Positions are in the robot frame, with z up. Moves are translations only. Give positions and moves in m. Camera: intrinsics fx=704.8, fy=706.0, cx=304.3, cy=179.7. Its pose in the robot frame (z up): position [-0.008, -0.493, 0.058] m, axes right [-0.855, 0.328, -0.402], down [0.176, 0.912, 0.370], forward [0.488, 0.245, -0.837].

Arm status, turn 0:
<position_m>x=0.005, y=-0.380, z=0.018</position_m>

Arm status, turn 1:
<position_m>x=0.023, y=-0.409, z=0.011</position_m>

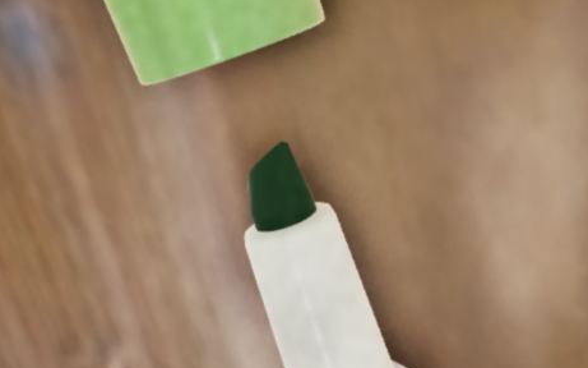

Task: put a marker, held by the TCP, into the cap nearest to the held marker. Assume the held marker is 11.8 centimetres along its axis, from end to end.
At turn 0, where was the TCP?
x=0.005, y=-0.380, z=0.018
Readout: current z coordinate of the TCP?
0.011
